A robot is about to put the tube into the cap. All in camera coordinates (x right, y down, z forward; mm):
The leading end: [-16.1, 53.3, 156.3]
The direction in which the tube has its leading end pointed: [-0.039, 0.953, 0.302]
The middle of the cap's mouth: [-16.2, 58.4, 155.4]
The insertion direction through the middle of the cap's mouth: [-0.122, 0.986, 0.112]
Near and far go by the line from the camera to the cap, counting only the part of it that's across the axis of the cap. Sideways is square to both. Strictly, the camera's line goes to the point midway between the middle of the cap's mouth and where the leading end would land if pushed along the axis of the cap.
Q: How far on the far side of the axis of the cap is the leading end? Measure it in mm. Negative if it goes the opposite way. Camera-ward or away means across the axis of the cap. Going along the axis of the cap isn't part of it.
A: 1.6

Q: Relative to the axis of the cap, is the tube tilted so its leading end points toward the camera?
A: no

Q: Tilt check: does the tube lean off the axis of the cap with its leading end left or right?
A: right

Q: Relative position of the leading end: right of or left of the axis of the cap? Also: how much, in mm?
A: left, 0.4 mm
